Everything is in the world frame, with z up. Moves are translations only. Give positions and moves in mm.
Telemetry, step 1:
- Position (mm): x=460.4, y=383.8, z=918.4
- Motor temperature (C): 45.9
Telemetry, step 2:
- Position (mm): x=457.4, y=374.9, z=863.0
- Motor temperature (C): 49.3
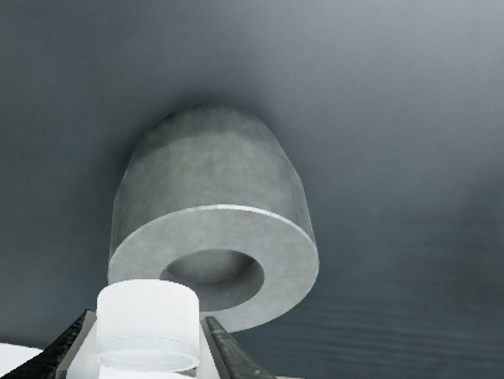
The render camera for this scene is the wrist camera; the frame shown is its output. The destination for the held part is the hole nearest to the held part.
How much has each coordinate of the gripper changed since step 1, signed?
x=-3.0, y=-8.9, z=-55.4
